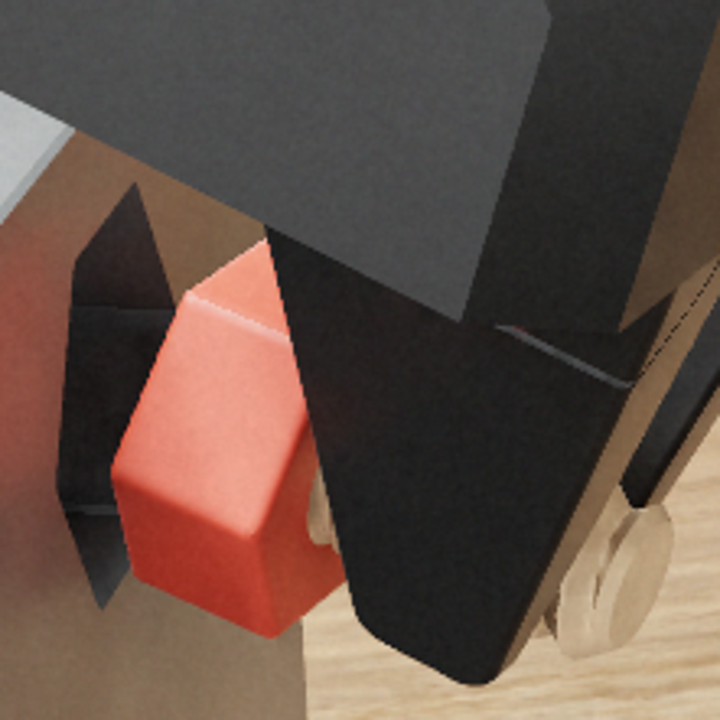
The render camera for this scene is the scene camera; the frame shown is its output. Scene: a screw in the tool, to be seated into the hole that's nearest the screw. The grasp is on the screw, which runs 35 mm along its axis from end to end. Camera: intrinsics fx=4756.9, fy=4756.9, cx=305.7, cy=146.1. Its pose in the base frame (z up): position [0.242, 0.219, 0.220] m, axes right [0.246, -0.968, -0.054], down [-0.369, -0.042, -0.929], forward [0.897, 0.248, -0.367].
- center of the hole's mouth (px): (118, 395)
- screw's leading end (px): (204, 401)
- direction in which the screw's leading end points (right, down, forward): [-0.86, -0.35, 0.37]
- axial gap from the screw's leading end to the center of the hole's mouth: 6.4 mm
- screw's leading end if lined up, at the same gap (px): (204, 400)
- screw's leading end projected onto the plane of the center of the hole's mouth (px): (118, 396)

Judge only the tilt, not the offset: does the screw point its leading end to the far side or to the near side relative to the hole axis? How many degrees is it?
8 degrees to the far side

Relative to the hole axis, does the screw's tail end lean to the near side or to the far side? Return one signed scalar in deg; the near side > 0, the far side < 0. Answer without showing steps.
8

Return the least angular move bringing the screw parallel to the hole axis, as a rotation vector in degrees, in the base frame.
[-14, 0, 15]

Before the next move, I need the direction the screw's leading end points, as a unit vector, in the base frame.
[0.25, 0.94, 0.24]

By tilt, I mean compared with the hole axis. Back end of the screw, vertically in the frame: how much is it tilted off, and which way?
19°, down

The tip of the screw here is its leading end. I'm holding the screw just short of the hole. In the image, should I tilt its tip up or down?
Down

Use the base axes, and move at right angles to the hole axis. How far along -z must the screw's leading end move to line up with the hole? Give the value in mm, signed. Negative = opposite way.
-0.1
